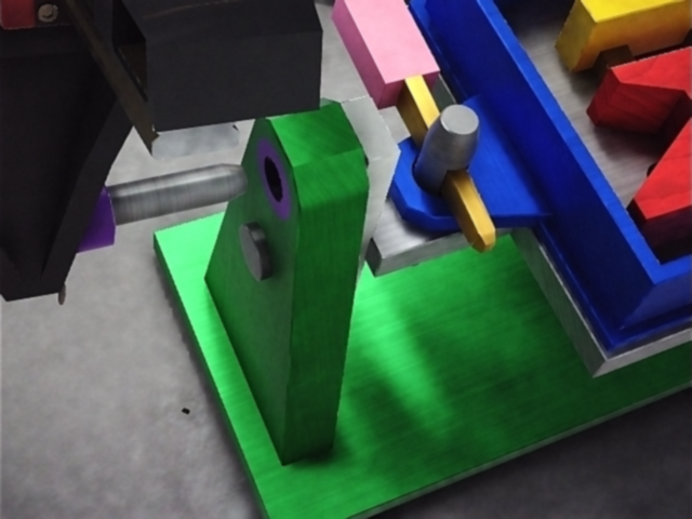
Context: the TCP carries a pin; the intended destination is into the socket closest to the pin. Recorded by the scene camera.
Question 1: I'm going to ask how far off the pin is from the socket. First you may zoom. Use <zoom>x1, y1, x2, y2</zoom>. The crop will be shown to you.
<zoom>90, 50, 310, 270</zoom>
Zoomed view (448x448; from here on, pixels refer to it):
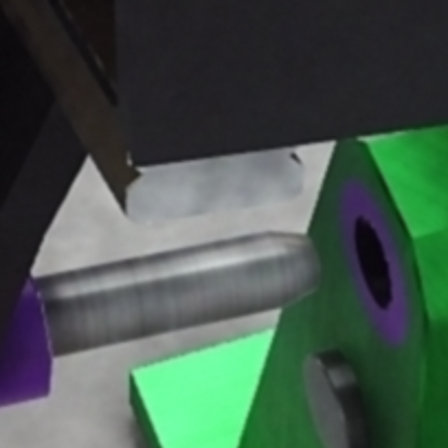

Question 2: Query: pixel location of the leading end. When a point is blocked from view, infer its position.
[311, 261]

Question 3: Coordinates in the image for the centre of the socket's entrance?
[374, 262]

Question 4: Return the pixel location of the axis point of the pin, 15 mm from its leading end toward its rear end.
[170, 291]

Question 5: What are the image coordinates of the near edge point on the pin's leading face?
[321, 258]

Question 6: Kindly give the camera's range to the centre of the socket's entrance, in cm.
22.5 cm

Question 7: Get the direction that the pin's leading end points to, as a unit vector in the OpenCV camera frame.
[0.89, -0.23, 0.39]

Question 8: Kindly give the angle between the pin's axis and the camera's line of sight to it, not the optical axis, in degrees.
72

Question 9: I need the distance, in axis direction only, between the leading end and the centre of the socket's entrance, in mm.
7

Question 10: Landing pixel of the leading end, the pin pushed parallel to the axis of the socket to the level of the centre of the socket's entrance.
[373, 242]

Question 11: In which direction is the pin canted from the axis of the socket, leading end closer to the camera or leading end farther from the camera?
Farther

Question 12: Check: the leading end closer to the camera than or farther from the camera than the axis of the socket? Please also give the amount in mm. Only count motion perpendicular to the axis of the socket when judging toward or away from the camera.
2 mm closer

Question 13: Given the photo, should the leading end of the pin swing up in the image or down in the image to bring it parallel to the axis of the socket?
Up
